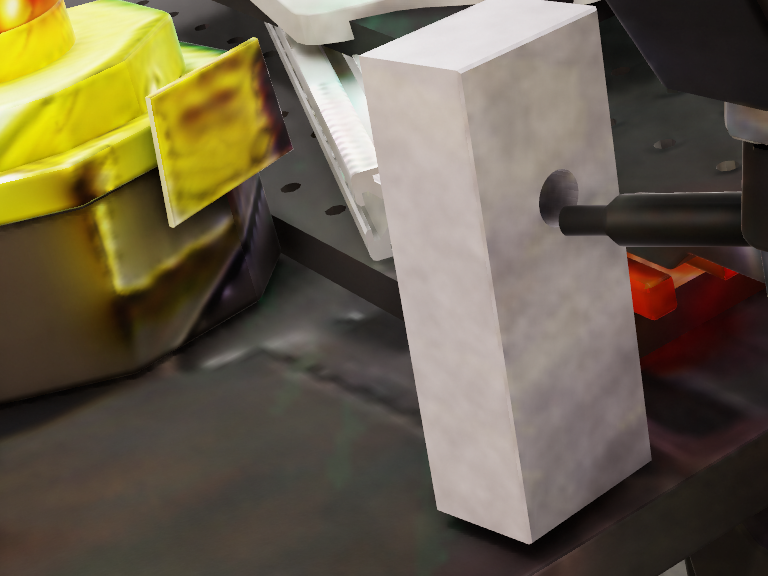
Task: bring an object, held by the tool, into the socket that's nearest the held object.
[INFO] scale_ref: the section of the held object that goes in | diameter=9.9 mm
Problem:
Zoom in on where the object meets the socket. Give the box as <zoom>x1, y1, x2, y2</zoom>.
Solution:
<zoom>500, 80, 720, 300</zoom>
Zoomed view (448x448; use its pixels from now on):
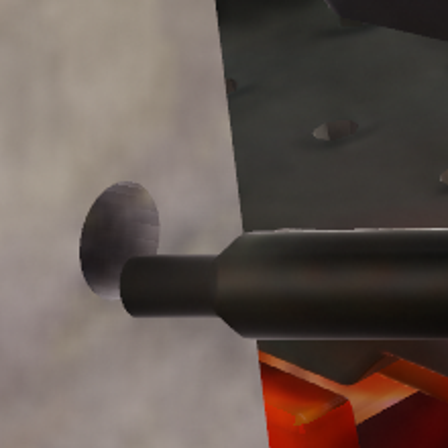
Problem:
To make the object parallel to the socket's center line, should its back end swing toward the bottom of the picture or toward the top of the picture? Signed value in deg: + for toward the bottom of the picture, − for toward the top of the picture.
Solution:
10
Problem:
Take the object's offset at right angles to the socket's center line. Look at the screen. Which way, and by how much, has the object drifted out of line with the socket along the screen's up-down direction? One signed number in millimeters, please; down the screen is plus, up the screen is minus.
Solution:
+3.9 mm
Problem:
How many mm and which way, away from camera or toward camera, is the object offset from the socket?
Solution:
1.4 mm toward the camera.
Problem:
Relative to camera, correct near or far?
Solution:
Far
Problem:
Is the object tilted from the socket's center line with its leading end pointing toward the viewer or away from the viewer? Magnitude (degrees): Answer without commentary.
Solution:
toward, 3 deg
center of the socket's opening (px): (120, 240)
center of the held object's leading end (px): (137, 286)
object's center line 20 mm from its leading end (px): (314, 285)
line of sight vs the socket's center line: 50 deg
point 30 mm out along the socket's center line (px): (367, 291)
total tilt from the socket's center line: 11 deg
